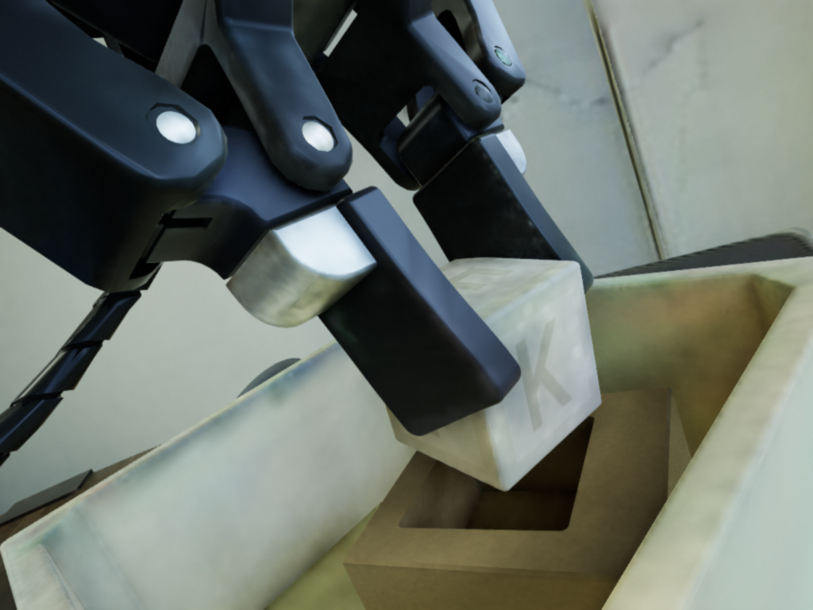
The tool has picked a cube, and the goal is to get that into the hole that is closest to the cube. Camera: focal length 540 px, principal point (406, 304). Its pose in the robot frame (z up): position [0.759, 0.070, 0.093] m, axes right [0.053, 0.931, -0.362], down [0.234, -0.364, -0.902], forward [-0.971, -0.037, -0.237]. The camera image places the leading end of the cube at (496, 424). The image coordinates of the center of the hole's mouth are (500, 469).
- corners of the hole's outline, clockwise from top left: (456, 428), (595, 415), (567, 531), (396, 527)
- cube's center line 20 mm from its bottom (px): (475, 334)
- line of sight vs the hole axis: 57°
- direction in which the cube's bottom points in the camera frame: [0.25, 0.91, 0.32]
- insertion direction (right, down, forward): [0.36, 0.90, 0.24]
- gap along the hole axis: 0.61 cm
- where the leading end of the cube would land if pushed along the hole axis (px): (506, 449)
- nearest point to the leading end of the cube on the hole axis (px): (490, 442)
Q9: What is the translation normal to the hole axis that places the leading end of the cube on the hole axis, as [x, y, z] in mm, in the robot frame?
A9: [5.8, -2.6, 0.0]
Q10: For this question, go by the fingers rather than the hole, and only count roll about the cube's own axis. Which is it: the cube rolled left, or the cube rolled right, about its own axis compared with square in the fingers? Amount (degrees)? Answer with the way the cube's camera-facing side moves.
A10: 14° left
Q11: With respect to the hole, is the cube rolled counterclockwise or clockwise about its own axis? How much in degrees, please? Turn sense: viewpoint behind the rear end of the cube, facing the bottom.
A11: 24° clockwise
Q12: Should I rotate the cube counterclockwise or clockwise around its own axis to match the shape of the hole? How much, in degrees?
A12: 24° counterclockwise
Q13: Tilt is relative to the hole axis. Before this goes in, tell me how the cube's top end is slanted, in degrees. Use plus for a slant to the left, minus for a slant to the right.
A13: -6°
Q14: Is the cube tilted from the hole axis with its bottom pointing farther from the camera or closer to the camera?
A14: farther
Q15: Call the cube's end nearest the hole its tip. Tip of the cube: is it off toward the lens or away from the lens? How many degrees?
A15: Away from the lens, 5°
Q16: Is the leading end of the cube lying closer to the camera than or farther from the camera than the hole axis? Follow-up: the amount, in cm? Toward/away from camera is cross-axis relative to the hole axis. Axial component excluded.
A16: 0.59 cm farther
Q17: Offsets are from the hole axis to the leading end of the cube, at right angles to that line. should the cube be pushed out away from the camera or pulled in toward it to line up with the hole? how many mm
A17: pulled in toward the camera, 5.9 mm
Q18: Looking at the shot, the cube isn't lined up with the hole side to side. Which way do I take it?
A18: Left
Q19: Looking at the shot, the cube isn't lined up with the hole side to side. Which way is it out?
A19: Right
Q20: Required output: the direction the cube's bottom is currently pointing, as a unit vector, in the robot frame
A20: [-0.09, -0.11, -0.99]
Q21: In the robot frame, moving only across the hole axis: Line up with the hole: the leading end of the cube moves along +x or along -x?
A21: +x
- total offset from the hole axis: 0.63 cm
